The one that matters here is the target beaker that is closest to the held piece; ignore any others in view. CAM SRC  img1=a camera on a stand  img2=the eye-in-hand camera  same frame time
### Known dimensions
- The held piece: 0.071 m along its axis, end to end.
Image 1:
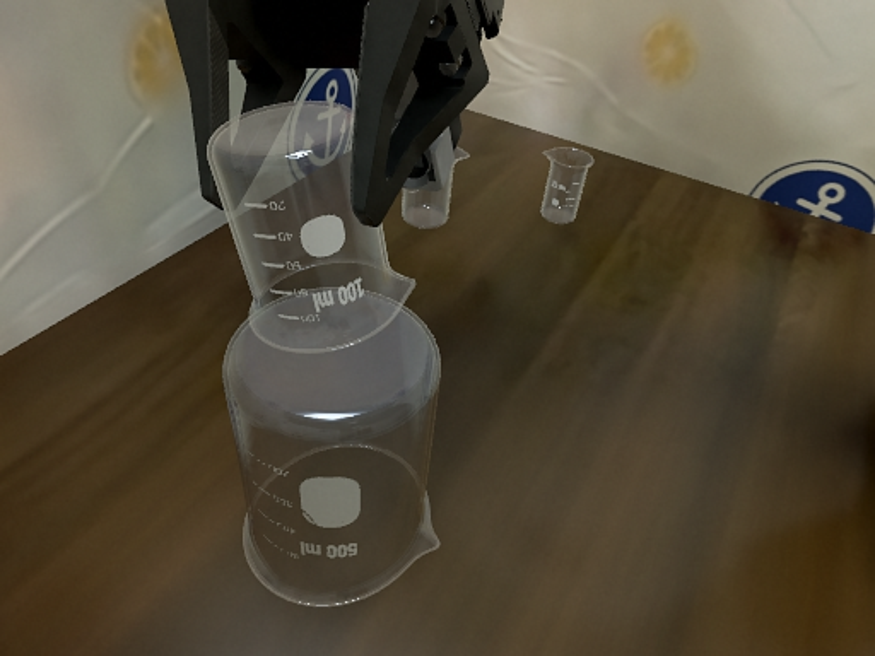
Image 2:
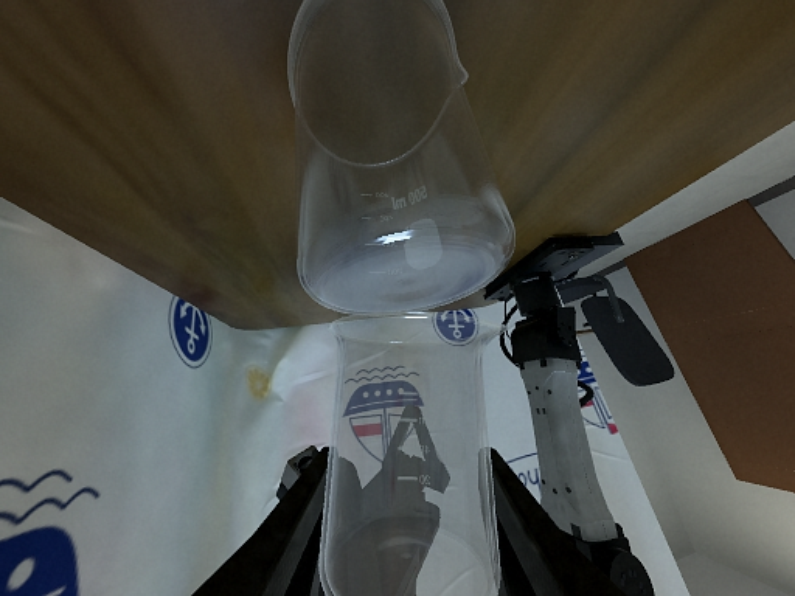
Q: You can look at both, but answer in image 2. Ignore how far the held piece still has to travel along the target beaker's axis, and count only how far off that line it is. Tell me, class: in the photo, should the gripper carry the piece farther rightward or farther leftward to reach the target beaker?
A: It should carry it farther rightward.
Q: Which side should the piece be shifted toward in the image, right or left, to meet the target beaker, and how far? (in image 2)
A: Right, 1.3 mm
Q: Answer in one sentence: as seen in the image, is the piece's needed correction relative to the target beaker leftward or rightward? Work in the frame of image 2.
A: Its needed correction is rightward.
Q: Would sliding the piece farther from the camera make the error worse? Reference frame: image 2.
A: No
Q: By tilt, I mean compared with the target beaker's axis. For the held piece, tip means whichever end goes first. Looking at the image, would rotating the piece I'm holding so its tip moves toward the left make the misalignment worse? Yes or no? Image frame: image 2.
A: No
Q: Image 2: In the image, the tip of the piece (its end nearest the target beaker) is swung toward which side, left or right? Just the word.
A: right
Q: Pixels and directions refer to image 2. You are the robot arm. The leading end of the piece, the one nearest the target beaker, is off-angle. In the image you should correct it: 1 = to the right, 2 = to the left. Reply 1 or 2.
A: 2
